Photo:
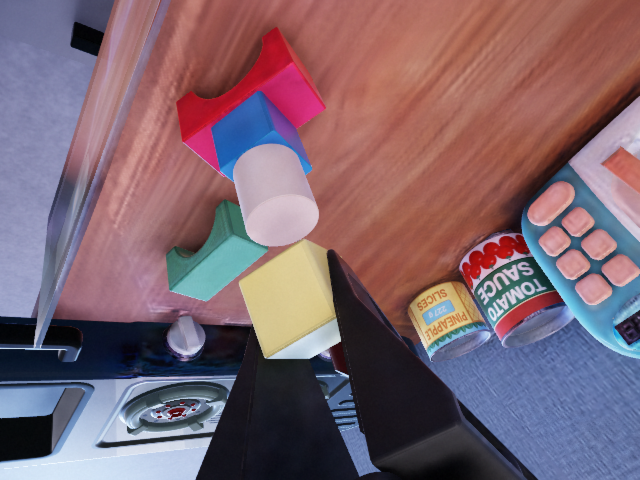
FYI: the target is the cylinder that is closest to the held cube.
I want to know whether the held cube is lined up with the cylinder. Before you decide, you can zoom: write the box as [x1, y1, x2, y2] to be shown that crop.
[150, 200, 360, 410]
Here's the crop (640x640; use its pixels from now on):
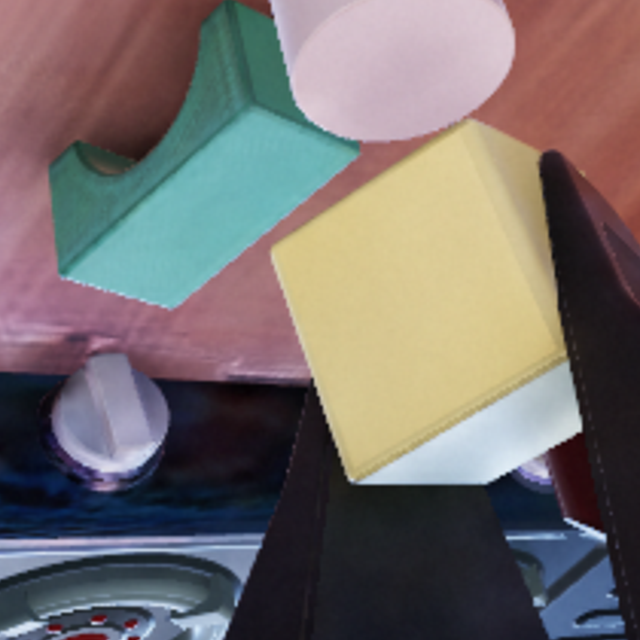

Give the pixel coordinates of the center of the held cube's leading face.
(434, 205)

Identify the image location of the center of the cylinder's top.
(406, 68)

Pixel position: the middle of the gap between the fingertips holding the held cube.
(478, 245)

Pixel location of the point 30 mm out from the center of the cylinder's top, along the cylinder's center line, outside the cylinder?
(467, 264)

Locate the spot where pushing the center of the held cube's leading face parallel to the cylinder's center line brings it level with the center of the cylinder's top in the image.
(396, 82)

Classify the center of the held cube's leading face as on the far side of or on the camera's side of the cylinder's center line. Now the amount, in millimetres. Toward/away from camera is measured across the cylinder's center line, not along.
Far side, 2 mm

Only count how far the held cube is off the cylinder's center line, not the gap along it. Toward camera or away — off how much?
2 mm away from the camera.

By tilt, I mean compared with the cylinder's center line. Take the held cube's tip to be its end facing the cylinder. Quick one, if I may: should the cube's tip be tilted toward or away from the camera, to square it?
Away

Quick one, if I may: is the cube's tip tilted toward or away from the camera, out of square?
Toward

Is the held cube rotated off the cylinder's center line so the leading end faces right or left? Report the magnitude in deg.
Left, 5°

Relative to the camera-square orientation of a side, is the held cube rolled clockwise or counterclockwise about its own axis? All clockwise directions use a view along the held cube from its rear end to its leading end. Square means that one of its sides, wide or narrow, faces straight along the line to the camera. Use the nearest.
Counterclockwise

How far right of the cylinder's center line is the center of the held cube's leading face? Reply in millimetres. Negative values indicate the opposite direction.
-2

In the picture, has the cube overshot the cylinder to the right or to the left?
It has overshot to the left.

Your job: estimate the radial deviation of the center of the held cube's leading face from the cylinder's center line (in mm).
3 mm
